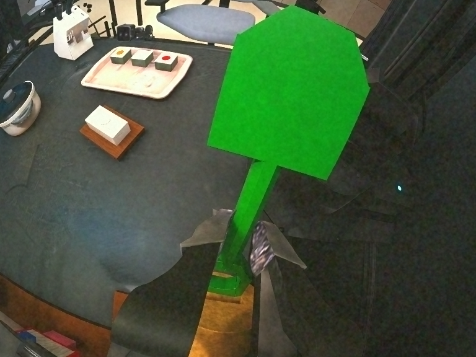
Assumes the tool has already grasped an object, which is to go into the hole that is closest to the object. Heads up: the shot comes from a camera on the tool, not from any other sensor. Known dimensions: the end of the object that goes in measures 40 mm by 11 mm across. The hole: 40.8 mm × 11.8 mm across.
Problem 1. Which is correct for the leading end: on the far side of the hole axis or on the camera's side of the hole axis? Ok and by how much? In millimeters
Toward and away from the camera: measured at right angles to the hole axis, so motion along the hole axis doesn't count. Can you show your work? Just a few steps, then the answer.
Leading end at (215,287), hole at (218,296)
Gap along the axis ≈ 14.6 mm
Pushed straight in, it lands at (211,301)
Its miss has a component of 5.7 px towards the camera
Scale that way ≈ 0.72 px/mm
Offset = 5.7 / 0.72 = 7.9 mm
Answer: Camera's side, 7.9 mm
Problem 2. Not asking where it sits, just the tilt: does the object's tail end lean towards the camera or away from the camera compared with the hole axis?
Towards
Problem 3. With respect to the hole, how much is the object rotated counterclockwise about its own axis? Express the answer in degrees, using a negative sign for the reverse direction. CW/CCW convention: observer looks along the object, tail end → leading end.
-1
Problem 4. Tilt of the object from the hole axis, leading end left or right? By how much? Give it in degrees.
Left, 6°
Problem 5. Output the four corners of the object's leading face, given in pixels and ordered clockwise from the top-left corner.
(193,276), (237,285), (236,297), (191,288)
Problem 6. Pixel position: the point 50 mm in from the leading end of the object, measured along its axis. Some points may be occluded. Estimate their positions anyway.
(231,249)
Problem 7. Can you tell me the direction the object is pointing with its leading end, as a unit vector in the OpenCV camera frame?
[-0.27, 0.82, 0.51]
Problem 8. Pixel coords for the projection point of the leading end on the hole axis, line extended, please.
(222,283)
